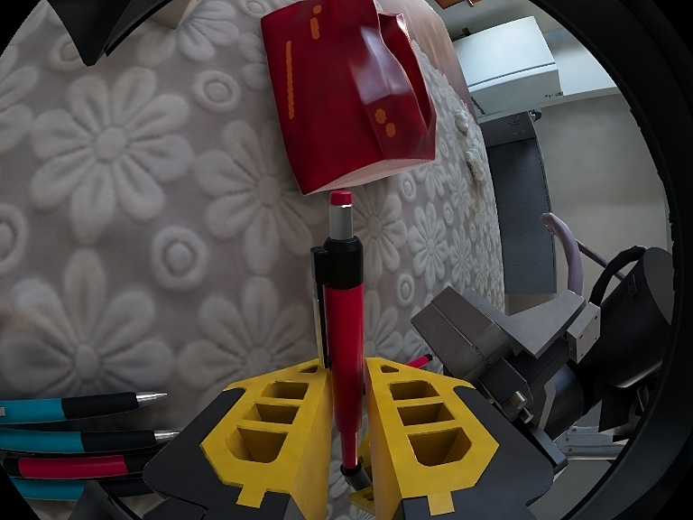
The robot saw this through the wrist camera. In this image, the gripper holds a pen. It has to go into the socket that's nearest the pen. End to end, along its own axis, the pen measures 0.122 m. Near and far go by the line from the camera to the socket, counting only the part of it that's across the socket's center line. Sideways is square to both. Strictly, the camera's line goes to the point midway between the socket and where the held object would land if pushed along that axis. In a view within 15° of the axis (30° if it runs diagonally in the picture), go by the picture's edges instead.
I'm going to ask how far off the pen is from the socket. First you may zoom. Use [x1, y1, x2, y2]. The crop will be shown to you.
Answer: [290, 420, 390, 520]
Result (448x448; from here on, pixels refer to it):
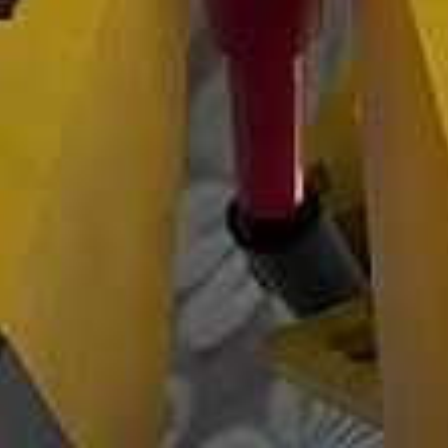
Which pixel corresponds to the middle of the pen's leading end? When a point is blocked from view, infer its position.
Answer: (269, 190)
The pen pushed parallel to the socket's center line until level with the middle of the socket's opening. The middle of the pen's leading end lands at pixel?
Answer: (274, 197)
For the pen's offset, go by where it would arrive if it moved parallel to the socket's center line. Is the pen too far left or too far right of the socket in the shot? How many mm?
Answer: Right, 1 mm
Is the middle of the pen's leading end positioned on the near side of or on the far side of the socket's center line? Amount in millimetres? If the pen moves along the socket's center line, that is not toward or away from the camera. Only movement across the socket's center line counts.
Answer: far side, 2 mm
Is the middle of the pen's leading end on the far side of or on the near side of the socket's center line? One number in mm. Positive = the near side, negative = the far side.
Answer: -2
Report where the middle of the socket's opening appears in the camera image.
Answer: (273, 213)
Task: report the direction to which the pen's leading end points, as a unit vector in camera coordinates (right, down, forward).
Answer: [0.03, 0.93, 0.36]
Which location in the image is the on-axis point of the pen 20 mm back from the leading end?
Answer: (266, 103)
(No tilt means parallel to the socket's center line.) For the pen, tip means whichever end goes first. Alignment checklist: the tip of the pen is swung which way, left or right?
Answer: left
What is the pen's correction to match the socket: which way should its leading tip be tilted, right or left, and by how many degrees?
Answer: Right, 12 degrees
